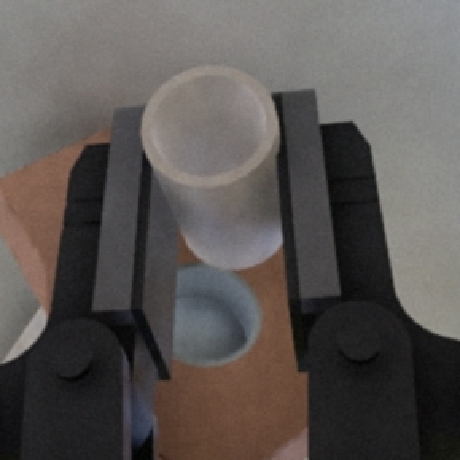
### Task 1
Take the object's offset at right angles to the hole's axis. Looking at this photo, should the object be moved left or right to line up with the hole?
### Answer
It should be moved left.
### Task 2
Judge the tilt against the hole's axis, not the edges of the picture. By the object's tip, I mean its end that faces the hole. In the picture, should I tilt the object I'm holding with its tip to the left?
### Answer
Yes
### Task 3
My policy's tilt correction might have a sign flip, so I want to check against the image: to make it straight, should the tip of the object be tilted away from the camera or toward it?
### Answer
The tip should be tilted toward the camera.
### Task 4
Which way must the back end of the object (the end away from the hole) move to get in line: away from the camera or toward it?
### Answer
Away from the camera
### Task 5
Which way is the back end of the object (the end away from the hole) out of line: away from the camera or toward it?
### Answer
Toward it
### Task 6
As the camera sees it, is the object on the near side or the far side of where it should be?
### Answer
the far side
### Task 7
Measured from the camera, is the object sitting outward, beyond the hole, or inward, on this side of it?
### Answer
Outward
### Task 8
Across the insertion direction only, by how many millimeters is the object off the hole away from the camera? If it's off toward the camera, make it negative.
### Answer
+4.0 mm
